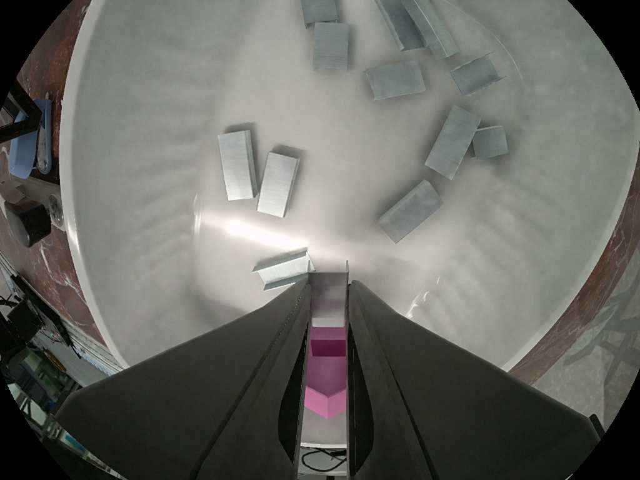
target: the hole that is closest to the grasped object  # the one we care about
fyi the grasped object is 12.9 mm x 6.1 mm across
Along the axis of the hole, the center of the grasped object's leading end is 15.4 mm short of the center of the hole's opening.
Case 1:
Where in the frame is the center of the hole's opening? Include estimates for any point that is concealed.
(328,348)
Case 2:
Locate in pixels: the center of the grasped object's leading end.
(328,320)
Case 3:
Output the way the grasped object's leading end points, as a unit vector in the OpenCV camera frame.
[0.03, 0.83, 0.55]
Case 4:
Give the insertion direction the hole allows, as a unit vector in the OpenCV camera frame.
[0.03, 0.89, 0.45]
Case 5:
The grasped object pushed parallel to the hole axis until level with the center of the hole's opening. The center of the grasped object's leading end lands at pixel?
(328,344)
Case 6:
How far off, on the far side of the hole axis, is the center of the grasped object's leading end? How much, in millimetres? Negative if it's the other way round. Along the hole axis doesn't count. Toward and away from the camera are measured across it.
2.2
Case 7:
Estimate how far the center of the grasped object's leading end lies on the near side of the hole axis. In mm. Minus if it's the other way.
-2.2
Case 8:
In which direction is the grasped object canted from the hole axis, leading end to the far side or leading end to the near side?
Far side
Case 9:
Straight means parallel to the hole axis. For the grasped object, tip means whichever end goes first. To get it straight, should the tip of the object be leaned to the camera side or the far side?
Lean it 7° to the camera side.
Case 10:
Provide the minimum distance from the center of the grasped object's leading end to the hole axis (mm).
2.2 mm
